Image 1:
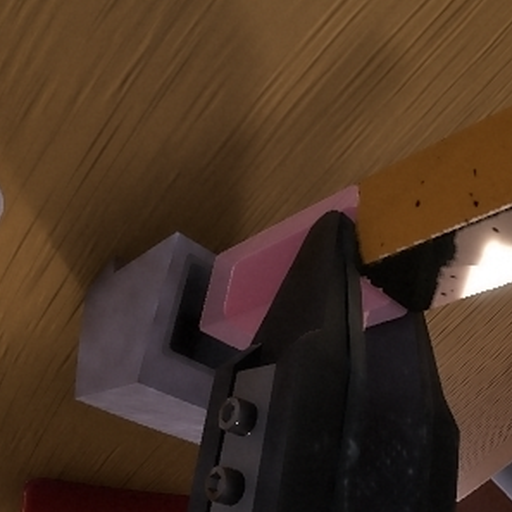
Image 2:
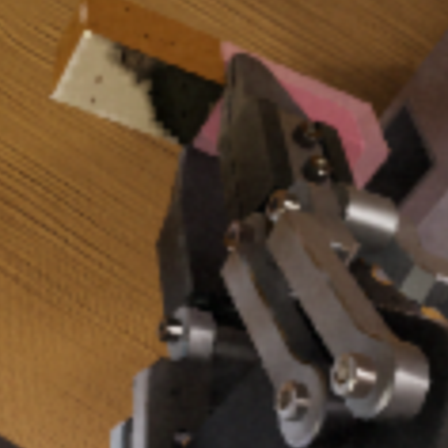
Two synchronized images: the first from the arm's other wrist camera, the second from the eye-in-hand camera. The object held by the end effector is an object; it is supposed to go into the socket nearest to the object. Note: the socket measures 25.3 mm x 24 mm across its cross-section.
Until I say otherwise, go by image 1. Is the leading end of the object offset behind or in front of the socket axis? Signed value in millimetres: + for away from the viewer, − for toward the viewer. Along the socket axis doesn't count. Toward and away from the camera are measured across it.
-0.1
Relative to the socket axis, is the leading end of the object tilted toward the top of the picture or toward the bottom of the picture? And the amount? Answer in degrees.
0°
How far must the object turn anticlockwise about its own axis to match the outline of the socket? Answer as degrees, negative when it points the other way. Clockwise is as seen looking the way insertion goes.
0
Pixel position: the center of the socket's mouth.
[217, 322]
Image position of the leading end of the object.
[236, 308]
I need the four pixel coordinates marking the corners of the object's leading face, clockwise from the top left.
[214, 254], [271, 289], [259, 360], [196, 330]
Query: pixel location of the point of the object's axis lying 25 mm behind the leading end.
[308, 279]
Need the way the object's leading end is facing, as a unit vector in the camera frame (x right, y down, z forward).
[-0.73, 0.32, 0.61]
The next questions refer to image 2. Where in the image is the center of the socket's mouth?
[392, 166]
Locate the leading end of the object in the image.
[360, 155]
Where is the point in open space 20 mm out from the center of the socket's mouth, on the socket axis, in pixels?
[330, 142]
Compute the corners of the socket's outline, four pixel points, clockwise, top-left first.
[405, 104], [432, 164], [378, 230], [356, 167]
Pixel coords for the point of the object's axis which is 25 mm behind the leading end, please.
[279, 122]
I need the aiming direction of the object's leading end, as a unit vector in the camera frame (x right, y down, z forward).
[0.84, 0.31, 0.45]
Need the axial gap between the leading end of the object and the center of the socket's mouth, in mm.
9.4
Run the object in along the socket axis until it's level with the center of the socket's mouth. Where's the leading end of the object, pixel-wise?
[388, 166]
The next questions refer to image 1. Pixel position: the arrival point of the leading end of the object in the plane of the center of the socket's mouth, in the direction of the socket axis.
[215, 316]
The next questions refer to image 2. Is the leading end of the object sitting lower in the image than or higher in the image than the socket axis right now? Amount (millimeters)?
0.3 mm lower
